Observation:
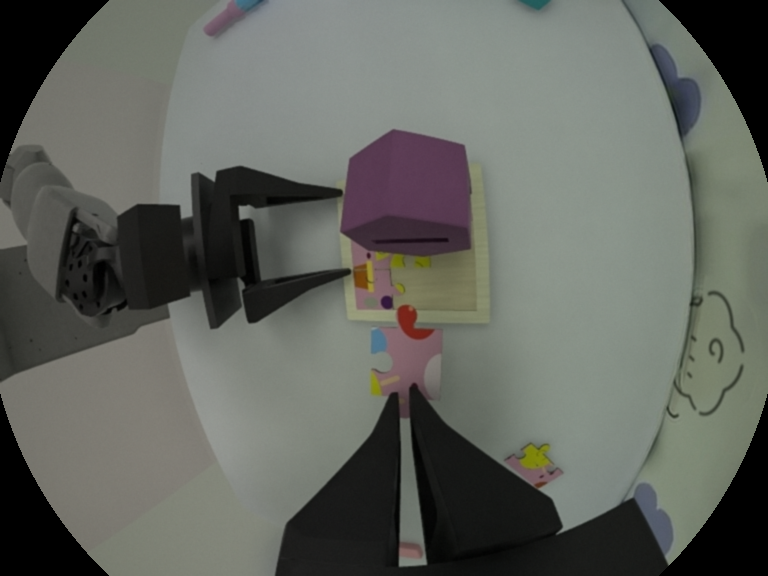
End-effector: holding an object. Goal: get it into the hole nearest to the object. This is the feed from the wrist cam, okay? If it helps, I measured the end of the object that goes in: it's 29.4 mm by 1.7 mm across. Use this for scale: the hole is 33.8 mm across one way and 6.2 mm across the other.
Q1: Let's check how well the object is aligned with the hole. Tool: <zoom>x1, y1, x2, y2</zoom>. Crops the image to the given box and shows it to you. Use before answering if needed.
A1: <zoom>280, 210, 550, 480</zoom>
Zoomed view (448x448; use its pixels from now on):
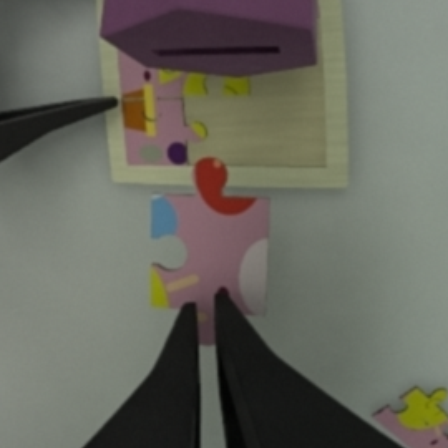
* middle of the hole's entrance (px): [215, 51]
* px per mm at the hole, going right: 3.8
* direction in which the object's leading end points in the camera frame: [0.00, -1.00, 0.07]
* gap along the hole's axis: 27.8 mm
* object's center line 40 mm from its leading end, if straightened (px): [198, 316]
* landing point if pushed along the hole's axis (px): [215, 47]
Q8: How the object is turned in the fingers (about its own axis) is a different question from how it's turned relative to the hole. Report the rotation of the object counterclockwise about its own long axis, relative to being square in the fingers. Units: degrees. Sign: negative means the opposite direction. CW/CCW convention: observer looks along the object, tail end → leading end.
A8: 14
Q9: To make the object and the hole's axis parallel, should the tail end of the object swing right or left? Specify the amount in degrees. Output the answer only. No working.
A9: left, 4°
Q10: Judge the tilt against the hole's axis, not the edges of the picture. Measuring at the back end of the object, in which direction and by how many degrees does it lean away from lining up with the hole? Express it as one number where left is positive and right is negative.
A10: -4°
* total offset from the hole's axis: 3.1 mm
